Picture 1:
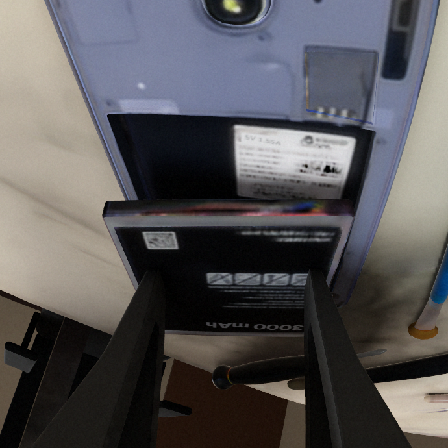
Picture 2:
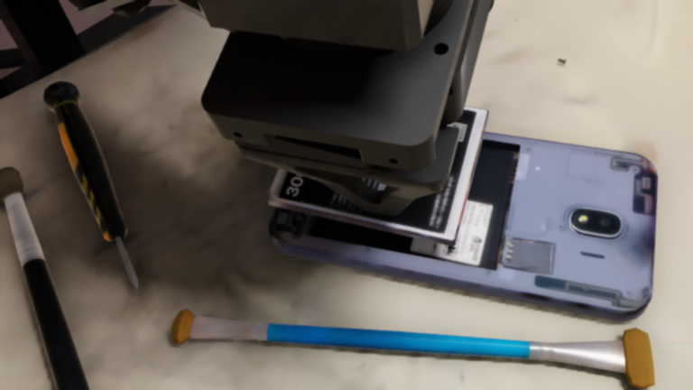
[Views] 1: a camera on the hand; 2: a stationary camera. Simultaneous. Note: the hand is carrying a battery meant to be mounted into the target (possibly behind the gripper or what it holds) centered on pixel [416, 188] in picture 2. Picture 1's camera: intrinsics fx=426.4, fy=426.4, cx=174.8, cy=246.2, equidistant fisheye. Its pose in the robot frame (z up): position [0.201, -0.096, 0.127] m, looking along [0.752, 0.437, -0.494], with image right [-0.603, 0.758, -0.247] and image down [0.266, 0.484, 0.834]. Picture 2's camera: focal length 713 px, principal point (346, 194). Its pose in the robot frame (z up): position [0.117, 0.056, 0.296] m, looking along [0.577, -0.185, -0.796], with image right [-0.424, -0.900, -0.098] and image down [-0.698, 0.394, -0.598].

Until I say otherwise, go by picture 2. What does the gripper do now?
Swing the battery's rear end 2° right and 9° away from the camera, pivoting on its leading end. Roll it 2° counterclockwise, as seen from its rear end. Move the battery 15 mm right and 7 mm toward the camera. Then push it straight in.
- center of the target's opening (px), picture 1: (243, 218)
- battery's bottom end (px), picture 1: (231, 277)
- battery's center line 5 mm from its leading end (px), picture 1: (230, 291)
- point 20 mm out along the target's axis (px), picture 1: (231, 276)
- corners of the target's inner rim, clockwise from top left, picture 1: (104, 112), (378, 130), (333, 292), (164, 269)
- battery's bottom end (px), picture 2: (379, 160)
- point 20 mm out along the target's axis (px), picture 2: (415, 158)
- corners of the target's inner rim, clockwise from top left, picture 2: (348, 119), (521, 144), (497, 271), (304, 235)
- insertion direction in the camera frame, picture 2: [0.10, 0.60, 0.80]
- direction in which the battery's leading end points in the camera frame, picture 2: [0.13, 0.46, 0.88]
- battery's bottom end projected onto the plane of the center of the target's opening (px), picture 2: (381, 177)
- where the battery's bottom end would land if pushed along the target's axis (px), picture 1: (237, 246)
